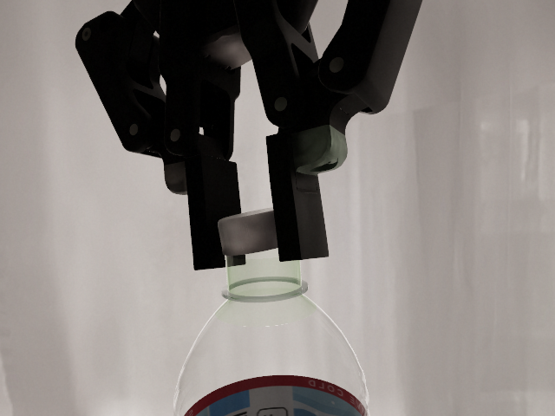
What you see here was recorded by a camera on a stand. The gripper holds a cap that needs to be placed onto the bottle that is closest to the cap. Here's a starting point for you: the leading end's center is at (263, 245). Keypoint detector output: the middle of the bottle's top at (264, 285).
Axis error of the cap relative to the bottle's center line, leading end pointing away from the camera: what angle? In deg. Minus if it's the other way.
-1

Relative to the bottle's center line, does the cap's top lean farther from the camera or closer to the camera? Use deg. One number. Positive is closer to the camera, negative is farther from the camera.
-1

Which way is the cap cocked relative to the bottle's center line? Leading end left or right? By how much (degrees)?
right, 8°

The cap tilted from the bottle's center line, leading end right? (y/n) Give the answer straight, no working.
yes

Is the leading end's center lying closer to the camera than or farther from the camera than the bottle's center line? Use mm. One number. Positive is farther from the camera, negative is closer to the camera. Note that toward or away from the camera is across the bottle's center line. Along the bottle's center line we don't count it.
5

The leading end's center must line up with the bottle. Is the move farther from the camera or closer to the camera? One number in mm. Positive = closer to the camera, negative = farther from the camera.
5

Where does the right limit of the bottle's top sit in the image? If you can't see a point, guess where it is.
(308, 282)

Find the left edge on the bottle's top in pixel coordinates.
(220, 288)

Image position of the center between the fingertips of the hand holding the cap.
(260, 265)

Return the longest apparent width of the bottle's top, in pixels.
87 px

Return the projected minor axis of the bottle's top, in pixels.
22 px

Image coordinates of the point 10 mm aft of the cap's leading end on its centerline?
(257, 215)

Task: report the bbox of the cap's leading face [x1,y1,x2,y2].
[222, 235, 303, 255]

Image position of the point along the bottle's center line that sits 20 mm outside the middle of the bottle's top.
(261, 223)

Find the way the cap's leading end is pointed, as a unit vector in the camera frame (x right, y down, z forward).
[0.19, 0.98, 0.05]

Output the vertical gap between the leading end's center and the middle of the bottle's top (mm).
12 mm

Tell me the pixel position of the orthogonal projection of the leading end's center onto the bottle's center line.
(262, 247)

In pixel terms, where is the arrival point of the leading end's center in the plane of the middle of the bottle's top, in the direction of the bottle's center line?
(265, 281)
